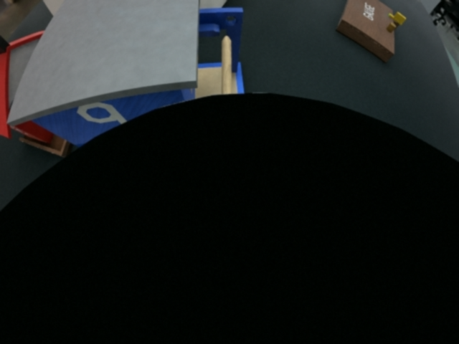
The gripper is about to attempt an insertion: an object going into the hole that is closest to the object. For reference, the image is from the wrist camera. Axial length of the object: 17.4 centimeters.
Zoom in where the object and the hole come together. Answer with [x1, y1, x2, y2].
[170, 0, 270, 100]
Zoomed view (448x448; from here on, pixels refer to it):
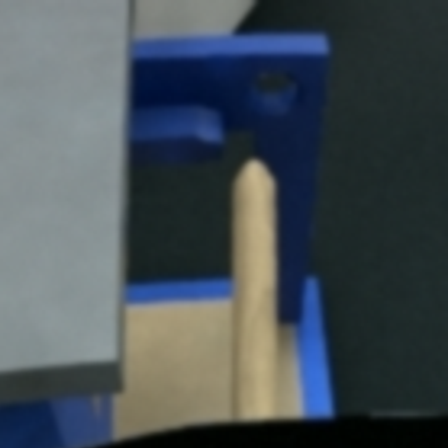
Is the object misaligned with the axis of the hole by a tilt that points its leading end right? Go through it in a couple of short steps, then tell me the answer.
Leading end at (254, 164)
50 mm back along its center line: (253, 380)
If it were straight, that would be at (271, 355)
The difference has a component of 20.8 px left
At about 5.68 px/mm, that's 20.8 / 5.68 = 3.7 mm
Its back end leans asin(3.7 / 50) = 4° that way, so its leading end points right
Final answer: yes
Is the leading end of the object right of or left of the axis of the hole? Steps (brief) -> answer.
Leading end at (254, 164), hole at (274, 93)
Gap along the axis ≈ 21.9 mm
Pushed straight in, it lands at (248, 100)
Its miss has a component of 26.6 px left
Scale that way ≈ 4.74 px/mm
Offset = 26.6 / 4.74 = 5.6 mm
Final answer: left
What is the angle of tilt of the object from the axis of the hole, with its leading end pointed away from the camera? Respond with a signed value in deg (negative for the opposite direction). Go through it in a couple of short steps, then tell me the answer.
If it were straight, the object would be seen about 43° from end-on
It's seen about 53° from end-on
Its back end leans 53 - 43 = 10° farther from the camera, so its leading end points closer to the camera
Final answer: -10
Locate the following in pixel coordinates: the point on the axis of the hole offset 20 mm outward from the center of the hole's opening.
(281, 151)
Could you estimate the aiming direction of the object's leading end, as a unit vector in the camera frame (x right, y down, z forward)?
[0.00, -1.00, 0.00]
